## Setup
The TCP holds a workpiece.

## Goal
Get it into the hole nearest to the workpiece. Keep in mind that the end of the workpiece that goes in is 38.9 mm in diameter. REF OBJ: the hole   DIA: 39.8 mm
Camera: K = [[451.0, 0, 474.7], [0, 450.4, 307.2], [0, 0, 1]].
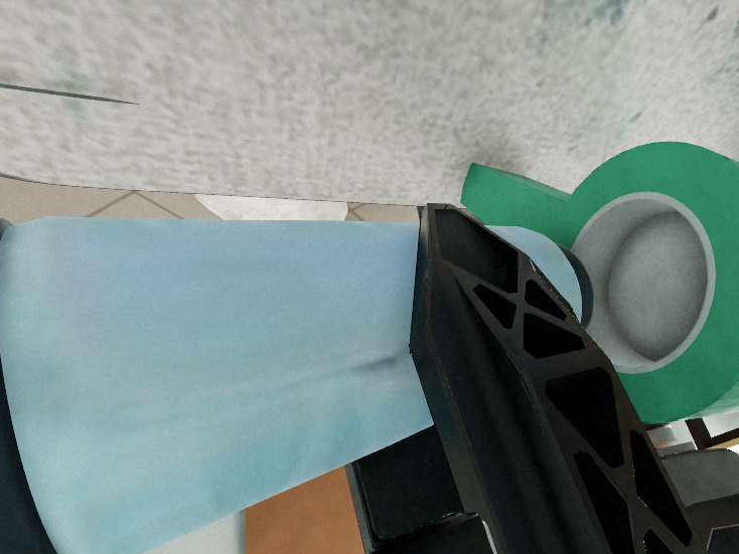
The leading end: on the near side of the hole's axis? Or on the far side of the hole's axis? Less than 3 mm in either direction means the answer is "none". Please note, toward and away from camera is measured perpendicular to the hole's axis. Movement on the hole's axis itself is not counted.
far side
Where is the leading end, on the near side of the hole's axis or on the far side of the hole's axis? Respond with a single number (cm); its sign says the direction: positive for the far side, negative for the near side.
+2.10
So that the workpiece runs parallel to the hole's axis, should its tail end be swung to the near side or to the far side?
far side
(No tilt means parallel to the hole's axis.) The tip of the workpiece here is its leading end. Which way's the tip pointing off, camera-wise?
Away from the camera.
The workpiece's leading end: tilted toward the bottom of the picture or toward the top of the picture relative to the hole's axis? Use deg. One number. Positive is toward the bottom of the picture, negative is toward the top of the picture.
-12
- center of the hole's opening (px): [626, 283]
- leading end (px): [555, 294]
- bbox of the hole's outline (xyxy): [567, 199, 707, 366]
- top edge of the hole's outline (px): [636, 199]
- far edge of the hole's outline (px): [568, 278]
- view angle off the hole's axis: 39°
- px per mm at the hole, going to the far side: 3.4
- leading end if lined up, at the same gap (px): [618, 282]
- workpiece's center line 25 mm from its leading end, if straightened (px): [480, 288]
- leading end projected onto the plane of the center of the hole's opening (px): [563, 295]
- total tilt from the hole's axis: 12°
